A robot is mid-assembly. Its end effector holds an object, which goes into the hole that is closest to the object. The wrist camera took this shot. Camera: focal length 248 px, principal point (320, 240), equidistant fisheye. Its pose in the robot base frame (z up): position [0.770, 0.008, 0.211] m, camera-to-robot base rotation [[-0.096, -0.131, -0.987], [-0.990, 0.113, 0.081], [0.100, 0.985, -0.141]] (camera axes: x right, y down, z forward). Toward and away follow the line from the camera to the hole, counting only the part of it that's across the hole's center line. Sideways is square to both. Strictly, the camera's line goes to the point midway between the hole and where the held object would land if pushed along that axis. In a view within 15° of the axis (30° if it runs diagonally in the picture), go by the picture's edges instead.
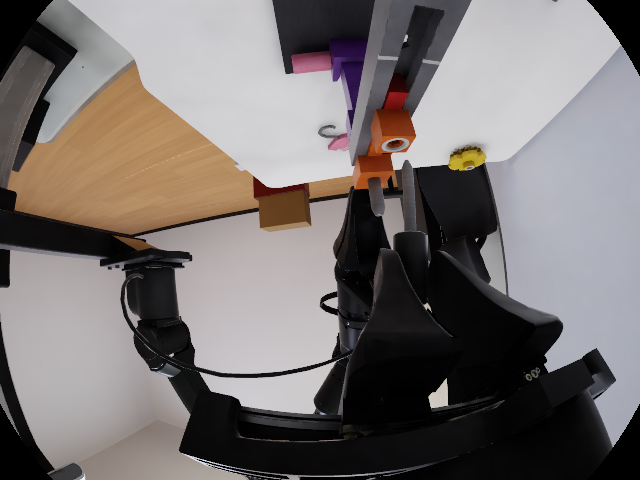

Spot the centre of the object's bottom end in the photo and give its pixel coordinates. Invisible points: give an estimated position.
(406, 160)
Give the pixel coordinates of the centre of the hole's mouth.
(395, 145)
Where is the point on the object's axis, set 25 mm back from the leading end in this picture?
(409, 204)
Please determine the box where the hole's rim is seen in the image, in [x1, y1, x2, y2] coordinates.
[386, 140, 405, 149]
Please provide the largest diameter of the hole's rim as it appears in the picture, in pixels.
19
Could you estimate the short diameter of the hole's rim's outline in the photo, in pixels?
9
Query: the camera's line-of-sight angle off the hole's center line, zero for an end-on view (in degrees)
63
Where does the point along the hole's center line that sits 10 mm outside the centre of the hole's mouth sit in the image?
(399, 162)
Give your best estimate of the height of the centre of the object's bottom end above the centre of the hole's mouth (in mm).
6.9
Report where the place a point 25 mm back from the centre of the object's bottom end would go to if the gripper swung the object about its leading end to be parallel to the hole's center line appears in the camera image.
(415, 204)
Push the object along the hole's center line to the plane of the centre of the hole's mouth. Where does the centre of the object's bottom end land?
(403, 148)
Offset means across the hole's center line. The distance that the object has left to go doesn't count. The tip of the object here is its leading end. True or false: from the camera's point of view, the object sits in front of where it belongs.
False
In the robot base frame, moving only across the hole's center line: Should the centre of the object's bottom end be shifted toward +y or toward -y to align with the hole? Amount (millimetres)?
5.6 mm +y
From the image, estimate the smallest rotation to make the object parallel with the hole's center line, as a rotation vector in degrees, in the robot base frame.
[8, -2, 0]
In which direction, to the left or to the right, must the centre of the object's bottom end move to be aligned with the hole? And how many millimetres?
3.8 mm left
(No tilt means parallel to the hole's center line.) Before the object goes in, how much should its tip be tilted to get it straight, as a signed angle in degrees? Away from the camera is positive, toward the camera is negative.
-5°
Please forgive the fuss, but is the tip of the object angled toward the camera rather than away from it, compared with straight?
No
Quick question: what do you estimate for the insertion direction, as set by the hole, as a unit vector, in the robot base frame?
[0.00, 0.00, -1.00]
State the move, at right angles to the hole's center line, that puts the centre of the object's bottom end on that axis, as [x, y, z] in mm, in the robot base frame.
[4.8, 5.6, 0.0]
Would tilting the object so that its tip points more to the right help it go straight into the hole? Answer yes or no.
no
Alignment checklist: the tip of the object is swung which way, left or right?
right
